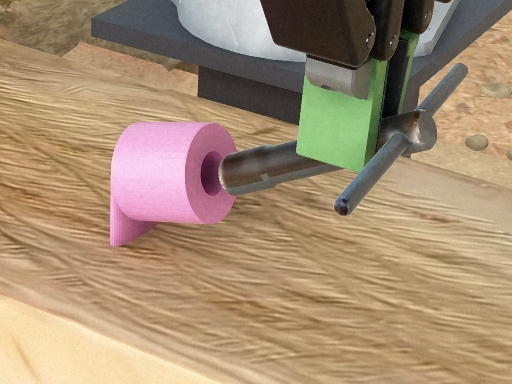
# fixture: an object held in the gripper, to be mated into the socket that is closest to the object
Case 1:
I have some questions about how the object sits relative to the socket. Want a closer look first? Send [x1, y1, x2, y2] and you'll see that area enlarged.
[160, 100, 360, 300]
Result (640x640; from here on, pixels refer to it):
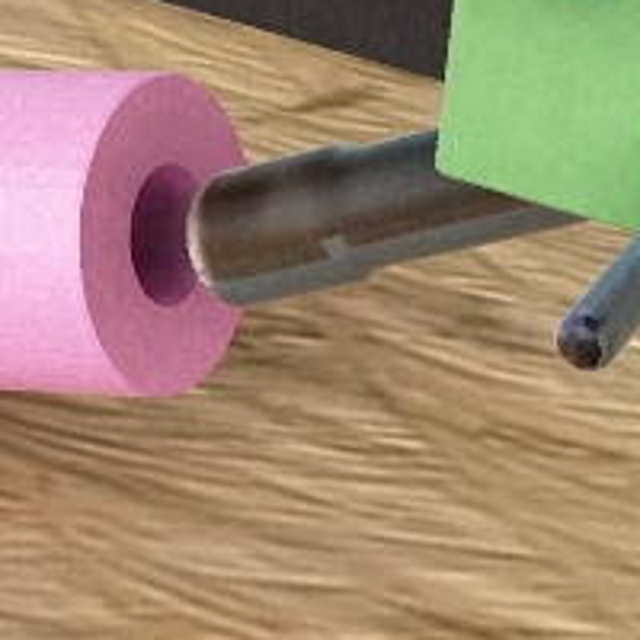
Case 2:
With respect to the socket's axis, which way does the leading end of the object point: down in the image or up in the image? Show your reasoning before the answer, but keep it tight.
Leading end at (226, 242)
30 mm back along its center line: (456, 187)
If it were straight, that would be at (474, 249)
The difference has a component of 61.6 px up in the image
At about 9.82 px/mm, that's 61.6 / 9.82 = 6.3 mm
Its tail end leans asin(6.3 / 30) = 12° that way, so its leading end points down in the image
Final answer: down
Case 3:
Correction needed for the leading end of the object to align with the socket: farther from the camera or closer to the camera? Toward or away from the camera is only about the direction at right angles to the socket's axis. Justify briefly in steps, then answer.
Leading end at (226, 242), socket at (169, 235)
Gap along the axis ≈ 8.3 mm
Pushed straight in, it lands at (161, 240)
Its miss has a component of 8.5 px closer to the camera
Scale that way ≈ 5.12 px/mm
Offset = 8.5 / 5.12 = 1.7 mm
Final answer: farther
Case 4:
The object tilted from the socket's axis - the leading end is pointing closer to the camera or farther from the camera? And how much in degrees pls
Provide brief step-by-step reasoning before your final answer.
If it were straight, the object would be seen about 58° from end-on
It's seen about 53° from end-on
Its tail end leans 58 - 53 = 5° closer to the camera, so its leading end points farther from the camera
Final answer: farther, 5°
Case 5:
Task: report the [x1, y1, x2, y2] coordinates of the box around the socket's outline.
[129, 162, 208, 307]
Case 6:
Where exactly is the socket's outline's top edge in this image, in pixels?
(171, 162)
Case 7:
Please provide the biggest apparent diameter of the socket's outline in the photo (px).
145 px
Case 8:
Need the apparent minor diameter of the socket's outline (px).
79 px
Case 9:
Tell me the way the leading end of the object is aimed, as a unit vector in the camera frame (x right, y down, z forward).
[-0.79, 0.18, 0.59]
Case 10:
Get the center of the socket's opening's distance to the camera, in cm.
44.8 cm
